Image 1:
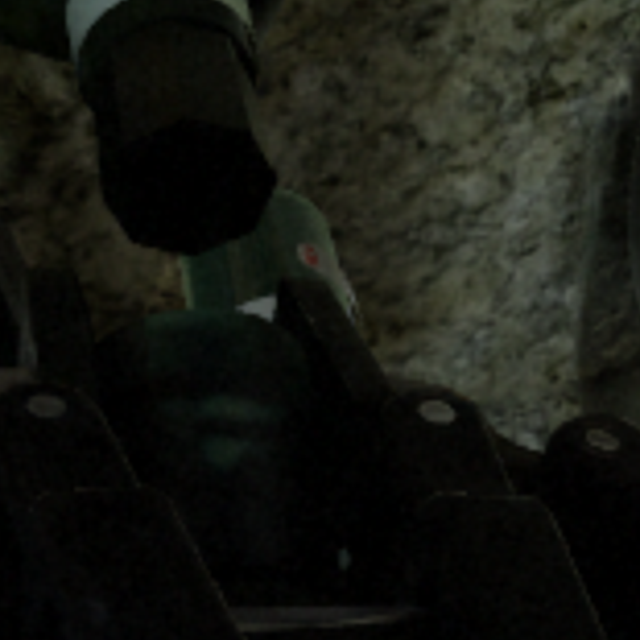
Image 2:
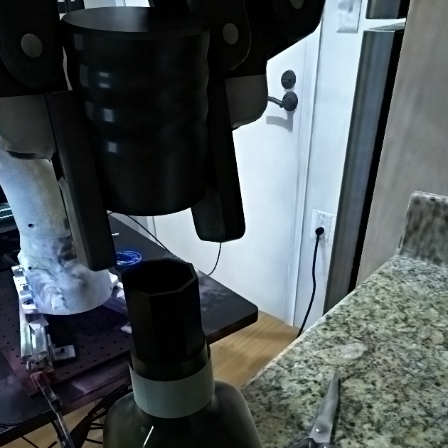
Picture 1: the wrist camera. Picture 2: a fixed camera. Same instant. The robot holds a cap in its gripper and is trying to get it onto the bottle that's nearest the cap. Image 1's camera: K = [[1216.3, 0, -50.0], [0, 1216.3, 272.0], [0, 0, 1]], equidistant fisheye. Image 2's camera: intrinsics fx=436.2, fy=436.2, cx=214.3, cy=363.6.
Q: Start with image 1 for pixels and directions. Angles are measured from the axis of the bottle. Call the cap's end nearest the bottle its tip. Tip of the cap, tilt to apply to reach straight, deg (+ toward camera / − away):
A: -7°
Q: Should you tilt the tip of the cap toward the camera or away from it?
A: away
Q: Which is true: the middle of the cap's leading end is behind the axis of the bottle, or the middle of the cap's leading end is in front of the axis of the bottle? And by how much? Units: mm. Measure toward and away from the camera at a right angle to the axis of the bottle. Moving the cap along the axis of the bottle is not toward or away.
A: 6.9 mm behind
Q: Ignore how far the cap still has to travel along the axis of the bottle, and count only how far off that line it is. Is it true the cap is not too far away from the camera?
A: No
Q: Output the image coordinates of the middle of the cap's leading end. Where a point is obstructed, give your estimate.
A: (190, 382)
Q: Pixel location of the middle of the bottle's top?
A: (189, 190)
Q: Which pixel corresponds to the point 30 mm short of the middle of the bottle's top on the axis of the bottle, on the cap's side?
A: (214, 339)
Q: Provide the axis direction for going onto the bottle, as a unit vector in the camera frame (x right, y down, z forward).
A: [0.04, -0.67, 0.74]
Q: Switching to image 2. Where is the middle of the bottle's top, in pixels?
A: (158, 275)
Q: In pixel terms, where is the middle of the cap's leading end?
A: (148, 187)
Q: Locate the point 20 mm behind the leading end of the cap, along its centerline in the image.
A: (141, 102)
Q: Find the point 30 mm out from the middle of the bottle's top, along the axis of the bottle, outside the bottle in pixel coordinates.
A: (145, 179)
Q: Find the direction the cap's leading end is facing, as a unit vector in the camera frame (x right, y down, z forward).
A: [-0.03, 0.69, 0.72]
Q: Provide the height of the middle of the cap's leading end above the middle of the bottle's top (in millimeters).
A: 30.2
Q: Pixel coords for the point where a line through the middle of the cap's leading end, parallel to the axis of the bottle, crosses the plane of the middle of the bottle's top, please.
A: (161, 288)
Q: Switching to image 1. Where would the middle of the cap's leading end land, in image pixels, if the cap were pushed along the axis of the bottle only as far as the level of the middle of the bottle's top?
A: (169, 230)
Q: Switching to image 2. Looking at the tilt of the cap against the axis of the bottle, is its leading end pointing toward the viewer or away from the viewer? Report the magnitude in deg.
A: 7° away
